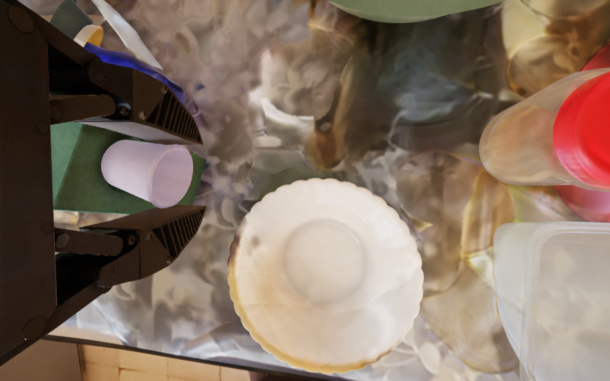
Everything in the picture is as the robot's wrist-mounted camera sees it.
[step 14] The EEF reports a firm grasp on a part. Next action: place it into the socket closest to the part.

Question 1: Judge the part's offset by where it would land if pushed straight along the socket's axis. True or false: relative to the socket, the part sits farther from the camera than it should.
False
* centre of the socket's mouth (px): (129, 165)
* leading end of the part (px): (120, 162)
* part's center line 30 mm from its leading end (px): (162, 174)
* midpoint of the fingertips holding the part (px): (186, 175)
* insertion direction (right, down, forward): [-0.96, -0.24, 0.14]
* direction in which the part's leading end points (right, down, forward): [-0.96, -0.25, 0.14]

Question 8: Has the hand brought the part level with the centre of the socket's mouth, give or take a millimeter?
yes
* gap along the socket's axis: 0.3 mm
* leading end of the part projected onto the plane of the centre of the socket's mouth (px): (120, 162)
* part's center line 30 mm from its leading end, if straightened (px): (162, 173)
